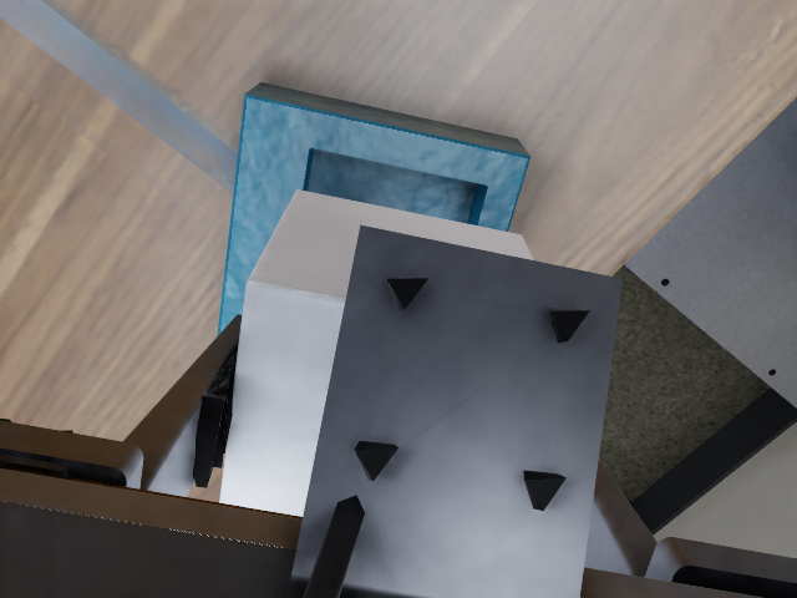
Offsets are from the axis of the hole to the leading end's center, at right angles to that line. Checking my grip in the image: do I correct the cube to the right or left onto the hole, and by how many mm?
Left, 3.3 mm
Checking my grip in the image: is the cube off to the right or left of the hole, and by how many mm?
Right, 3.3 mm
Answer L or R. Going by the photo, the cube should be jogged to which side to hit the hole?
L
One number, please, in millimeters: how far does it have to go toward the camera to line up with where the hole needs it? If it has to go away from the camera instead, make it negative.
-8.2 mm
